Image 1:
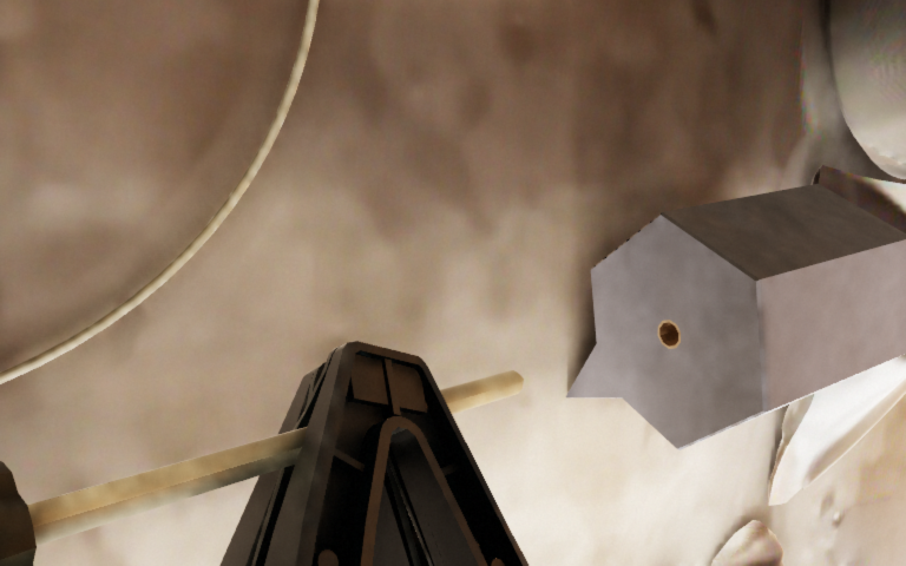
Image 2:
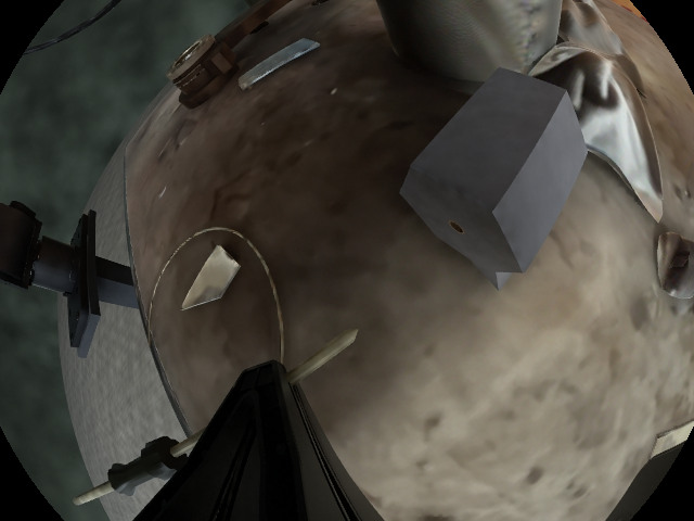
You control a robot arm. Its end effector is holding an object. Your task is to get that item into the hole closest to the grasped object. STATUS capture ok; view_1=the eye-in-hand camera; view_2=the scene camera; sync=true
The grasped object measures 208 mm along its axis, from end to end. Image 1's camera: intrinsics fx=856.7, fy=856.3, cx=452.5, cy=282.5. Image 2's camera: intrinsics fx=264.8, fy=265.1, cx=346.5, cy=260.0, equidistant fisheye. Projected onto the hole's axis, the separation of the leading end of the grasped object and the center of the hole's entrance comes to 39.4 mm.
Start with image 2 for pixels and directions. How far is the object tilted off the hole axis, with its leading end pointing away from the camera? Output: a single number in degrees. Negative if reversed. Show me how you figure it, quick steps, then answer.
If it were straight, the object would be seen about 101° from end-on
It's seen about 90° from end-on
Its back end leans 101 - 90 = 11° nearer to the camera, so its leading end points further from the camera
So: +11
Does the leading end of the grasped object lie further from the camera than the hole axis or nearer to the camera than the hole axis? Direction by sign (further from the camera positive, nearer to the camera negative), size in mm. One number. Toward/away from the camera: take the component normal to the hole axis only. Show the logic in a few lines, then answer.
Image 2: leading end at [358, 328], hole at [456, 227]
Image 1: leading end at [524, 378], hole at [669, 334]
Let g be the gap along the axis, d the offset away from image 2's camera, and s the offset to the right in image 2
s ≈ -2.6 mm
In image 2 it looks 36.2 mm out along the axis: 0.95 g + 0.33 d + 0.01 s = 36.2
In image 1 it looks 0.1 mm across the axis (down is positive): -0.65 d + 0.76 s = 0.1
Solving: g = 39.2 mm, d = -3.2 mm
So: -3.2
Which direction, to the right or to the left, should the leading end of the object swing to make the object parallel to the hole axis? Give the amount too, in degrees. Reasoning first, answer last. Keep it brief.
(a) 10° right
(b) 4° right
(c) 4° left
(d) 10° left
Leading end at [358, 328]
50 mm back along its center line: [225, 421]
If it were straight, that would be at [257, 431]
The difference has a component of 26.8 px to the left
At about 3.16 px/mm, that's 26.8 / 3.16 = 8.5 mm
Its back end leans asin(8.5 / 50) = 10° that way, so its leading end points to the right
So: d
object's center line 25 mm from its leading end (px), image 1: [417, 410]
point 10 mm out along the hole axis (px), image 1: [632, 345]
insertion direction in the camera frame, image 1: [0.81, -0.17, 0.56]
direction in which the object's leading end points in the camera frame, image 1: [0.65, -0.09, 0.75]
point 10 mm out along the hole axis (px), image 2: [435, 253]
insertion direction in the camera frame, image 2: [0.65, -0.76, -0.03]
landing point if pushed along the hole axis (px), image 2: [451, 218]
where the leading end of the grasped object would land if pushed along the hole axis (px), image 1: [684, 329]
